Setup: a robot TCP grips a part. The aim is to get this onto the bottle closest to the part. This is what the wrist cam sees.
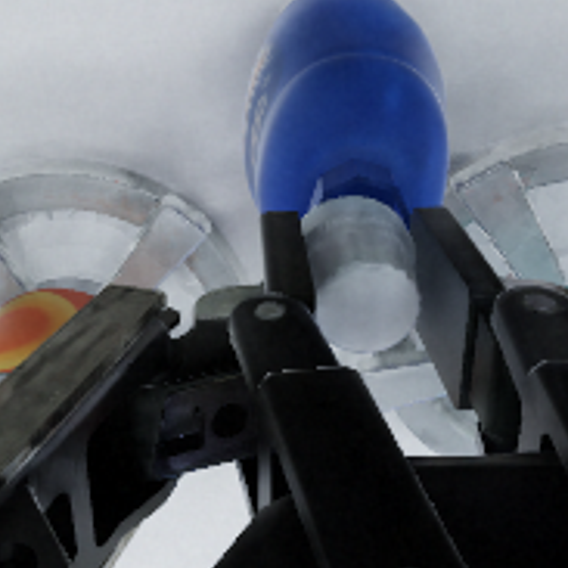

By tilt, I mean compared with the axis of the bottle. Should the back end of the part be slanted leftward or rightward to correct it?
It should be slanted leftward.

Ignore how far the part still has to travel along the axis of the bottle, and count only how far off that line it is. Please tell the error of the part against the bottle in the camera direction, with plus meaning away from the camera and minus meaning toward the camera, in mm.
+5 mm

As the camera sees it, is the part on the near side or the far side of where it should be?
the far side

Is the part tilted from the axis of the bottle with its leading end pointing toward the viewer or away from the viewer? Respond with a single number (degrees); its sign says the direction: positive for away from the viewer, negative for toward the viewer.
-3
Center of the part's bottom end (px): x=347, y=252
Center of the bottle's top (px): x=360, y=221
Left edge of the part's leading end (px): x=286, y=265
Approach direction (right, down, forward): [0.11, -0.41, 0.91]
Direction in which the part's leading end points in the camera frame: [0.03, -0.44, 0.90]
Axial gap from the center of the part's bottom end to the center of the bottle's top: 3 mm
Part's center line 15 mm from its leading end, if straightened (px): x=353, y=284
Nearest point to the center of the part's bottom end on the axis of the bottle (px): x=361, y=227
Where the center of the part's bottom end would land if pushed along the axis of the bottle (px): x=346, y=246
